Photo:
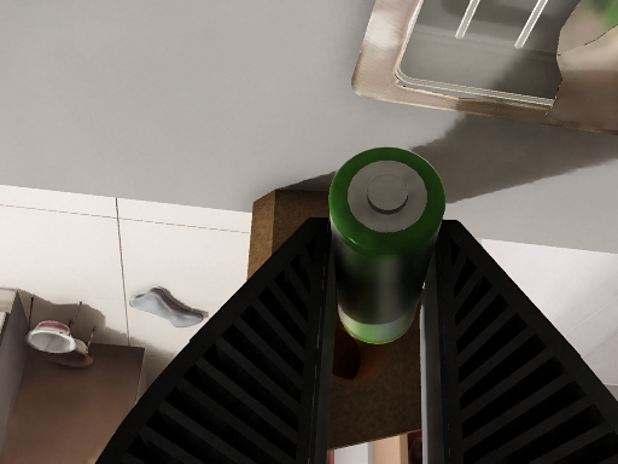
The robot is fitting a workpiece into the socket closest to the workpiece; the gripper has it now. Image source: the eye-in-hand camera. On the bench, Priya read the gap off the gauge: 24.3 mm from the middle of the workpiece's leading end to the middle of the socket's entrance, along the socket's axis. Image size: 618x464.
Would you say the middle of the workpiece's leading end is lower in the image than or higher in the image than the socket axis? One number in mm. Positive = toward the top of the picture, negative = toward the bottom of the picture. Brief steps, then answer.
Leading end at (376, 307), socket at (351, 343)
Gap along the axis ≈ 24.3 mm
Pushed straight in, it lands at (353, 326)
Its miss has a component of 17.1 px toward the top of the picture
Scale that way ≈ 4.69 px/mm
Offset = 17.1 / 4.69 = 3.6 mm
So: 3.6
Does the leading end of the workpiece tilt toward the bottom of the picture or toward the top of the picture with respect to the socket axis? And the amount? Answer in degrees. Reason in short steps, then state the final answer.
Leading end at (376, 307)
50 mm back along its center line: (387, 192)
If it were straight, that would be at (464, 234)
The difference has a component of 42.8 px toward the top of the picture
At about 8.23 px/mm, that's 42.8 / 8.23 = 5.2 mm
Its rear end leans asin(5.2 / 50) = 6° that way, so its leading end points toward the bottom of the picture
So: down, 6°
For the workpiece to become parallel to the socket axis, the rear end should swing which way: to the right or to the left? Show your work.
Leading end at (376, 307)
50 mm back along its center line: (387, 192)
If it were straight, that would be at (464, 234)
The difference has a component of 73.0 px to the left
At about 8.38 px/mm, that's 73.0 / 8.38 = 8.7 mm
Its rear end leans asin(8.7 / 50) = 10° that way, so its leading end points to the right
So: right
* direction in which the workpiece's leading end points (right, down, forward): [0.06, 0.37, 0.93]
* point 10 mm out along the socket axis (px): (360, 337)
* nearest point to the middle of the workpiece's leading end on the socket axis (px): (374, 327)
